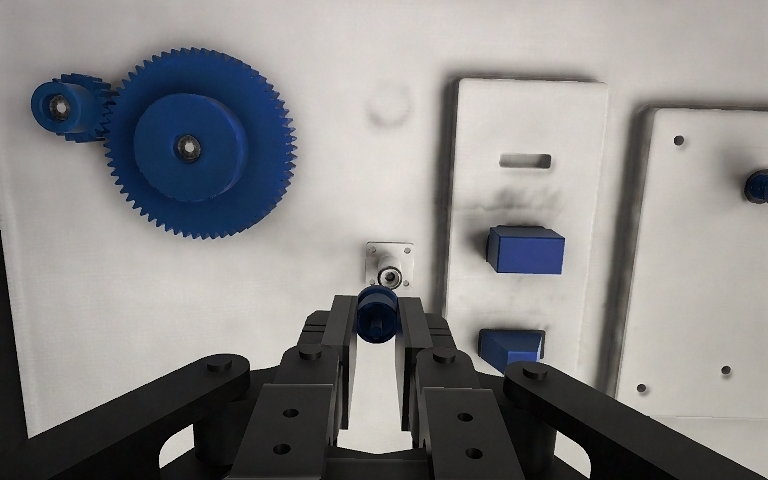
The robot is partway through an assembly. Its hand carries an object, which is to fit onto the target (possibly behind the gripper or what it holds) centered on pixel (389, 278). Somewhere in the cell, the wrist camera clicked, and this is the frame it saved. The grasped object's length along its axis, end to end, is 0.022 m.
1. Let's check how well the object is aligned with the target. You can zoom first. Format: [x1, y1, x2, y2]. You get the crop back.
[320, 240, 440, 360]
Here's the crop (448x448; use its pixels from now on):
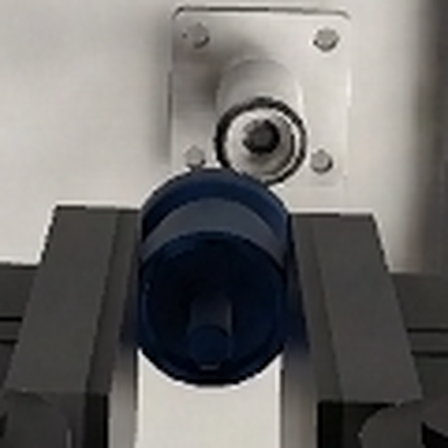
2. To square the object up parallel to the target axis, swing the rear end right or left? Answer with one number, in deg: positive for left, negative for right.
0
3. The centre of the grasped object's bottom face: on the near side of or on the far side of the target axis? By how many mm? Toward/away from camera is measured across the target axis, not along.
Far side, 7 mm
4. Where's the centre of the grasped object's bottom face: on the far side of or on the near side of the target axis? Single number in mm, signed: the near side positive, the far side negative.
-7
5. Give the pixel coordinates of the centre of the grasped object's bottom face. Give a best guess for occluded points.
x=213, y=245
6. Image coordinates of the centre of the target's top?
x=260, y=144
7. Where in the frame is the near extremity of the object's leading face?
x=213, y=165
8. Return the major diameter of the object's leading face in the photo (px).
167 px
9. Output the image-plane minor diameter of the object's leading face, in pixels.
157 px
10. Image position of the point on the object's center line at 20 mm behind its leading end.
x=209, y=338
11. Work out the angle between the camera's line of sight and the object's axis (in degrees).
21 degrees
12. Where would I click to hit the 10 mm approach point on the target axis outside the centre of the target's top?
x=262, y=178
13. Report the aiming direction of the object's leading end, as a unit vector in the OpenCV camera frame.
[0.00, -0.23, 0.97]
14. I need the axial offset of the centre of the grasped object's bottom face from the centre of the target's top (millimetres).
8 mm
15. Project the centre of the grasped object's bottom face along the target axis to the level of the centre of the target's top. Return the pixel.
x=215, y=214
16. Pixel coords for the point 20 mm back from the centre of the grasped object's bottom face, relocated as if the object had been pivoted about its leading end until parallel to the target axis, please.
x=210, y=335
